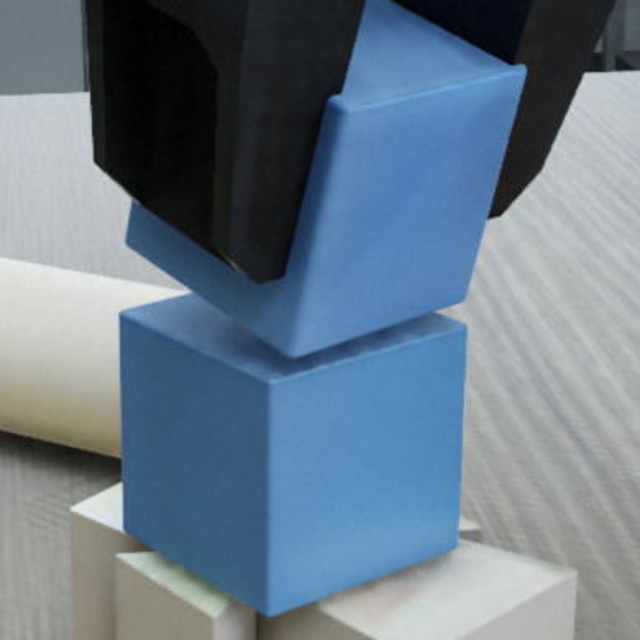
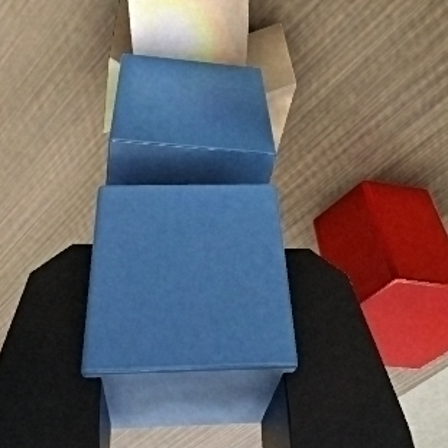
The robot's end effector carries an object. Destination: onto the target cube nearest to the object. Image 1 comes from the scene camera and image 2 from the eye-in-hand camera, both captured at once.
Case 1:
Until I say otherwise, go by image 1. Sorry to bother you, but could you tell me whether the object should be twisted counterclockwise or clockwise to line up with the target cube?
Clockwise

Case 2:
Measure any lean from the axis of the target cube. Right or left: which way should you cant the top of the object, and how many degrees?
Left, 11 degrees

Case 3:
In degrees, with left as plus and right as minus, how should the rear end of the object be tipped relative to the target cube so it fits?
+11°

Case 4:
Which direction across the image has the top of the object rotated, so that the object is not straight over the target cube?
Right

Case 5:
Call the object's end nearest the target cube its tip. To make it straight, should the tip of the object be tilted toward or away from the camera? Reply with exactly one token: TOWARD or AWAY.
TOWARD

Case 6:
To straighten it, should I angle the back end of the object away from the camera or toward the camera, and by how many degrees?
Away from the camera, 10 degrees
